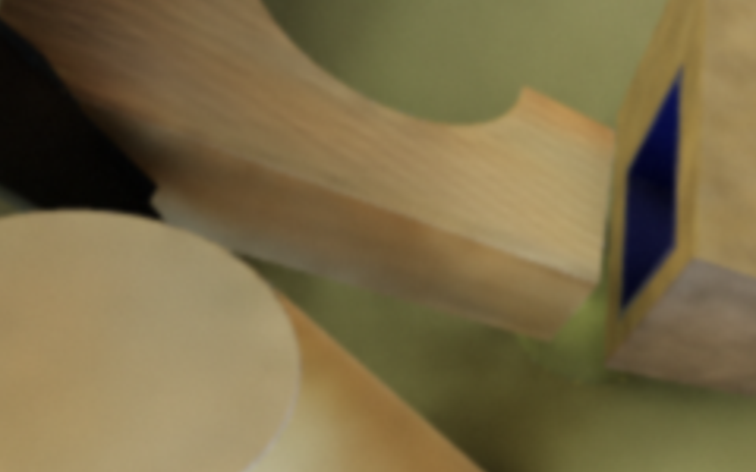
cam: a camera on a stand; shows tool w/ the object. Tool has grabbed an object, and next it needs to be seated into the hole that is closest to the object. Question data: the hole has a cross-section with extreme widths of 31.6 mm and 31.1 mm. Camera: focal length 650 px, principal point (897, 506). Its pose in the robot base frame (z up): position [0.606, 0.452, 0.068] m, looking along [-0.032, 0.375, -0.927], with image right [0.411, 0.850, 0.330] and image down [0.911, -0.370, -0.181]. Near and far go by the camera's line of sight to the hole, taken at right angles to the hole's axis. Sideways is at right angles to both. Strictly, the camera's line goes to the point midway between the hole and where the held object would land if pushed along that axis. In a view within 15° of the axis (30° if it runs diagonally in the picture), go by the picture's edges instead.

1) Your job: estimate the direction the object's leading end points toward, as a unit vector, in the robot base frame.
[0.41, 0.82, -0.39]

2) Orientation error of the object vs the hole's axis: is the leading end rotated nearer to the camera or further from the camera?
further

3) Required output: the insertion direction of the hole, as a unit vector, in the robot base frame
[0.38, 0.87, -0.31]

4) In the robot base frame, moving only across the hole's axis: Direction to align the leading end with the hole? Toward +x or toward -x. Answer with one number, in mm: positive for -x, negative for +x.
+8.7

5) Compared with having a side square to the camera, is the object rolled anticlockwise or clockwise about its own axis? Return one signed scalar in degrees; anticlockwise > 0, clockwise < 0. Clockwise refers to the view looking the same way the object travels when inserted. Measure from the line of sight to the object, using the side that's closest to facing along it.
+31

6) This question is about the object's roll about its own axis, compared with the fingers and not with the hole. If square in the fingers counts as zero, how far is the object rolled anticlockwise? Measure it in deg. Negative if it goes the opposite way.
-2
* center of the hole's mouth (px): (647, 203)
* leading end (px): (581, 243)
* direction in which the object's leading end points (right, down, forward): [0.74, 0.14, 0.66]
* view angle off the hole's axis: 77 deg
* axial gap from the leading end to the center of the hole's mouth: 10.3 mm
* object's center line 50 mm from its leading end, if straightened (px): (184, 124)
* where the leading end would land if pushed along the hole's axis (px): (639, 261)
